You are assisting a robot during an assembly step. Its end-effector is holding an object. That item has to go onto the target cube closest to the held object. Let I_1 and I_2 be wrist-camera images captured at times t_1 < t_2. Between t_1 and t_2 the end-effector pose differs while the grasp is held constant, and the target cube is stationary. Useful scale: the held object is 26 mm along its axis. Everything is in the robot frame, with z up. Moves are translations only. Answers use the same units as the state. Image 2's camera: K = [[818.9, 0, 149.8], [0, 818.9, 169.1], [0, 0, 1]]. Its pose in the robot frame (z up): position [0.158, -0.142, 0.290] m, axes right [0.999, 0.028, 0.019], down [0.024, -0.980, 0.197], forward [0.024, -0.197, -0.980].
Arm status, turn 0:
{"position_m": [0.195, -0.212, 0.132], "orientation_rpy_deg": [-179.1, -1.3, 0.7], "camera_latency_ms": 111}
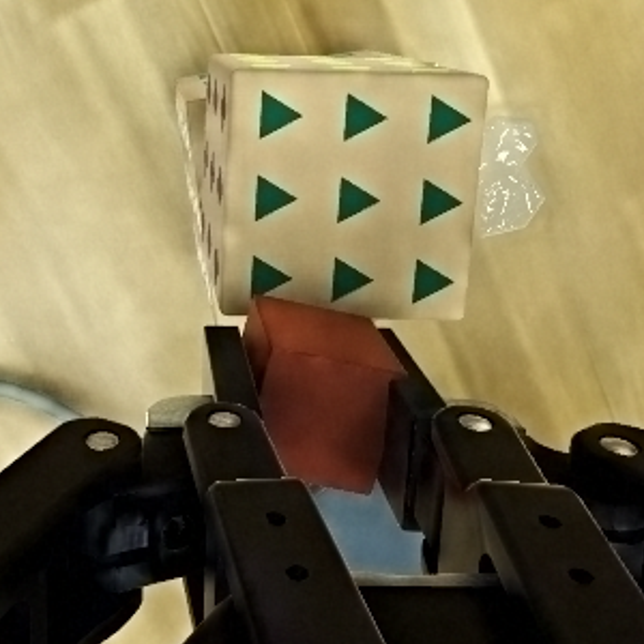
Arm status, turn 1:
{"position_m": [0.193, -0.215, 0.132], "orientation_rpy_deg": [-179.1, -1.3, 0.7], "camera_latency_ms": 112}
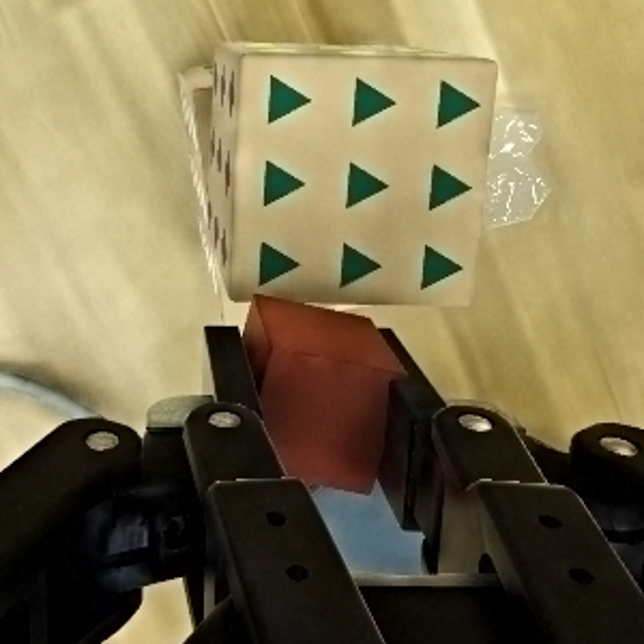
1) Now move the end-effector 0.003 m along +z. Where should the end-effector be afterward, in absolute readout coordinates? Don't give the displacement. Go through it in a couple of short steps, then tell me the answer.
Now at [0.193, -0.215, 0.132]
Move by [0.000, 0.000, 0.003]
x: 0.193 + 0.000 = 0.193
y: -0.215 + 0.000 = -0.215
z: 0.132 + 0.003 = 0.135
=> [0.193, -0.215, 0.135]
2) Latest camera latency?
112 ms
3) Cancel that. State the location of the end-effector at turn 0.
[0.195, -0.212, 0.132]
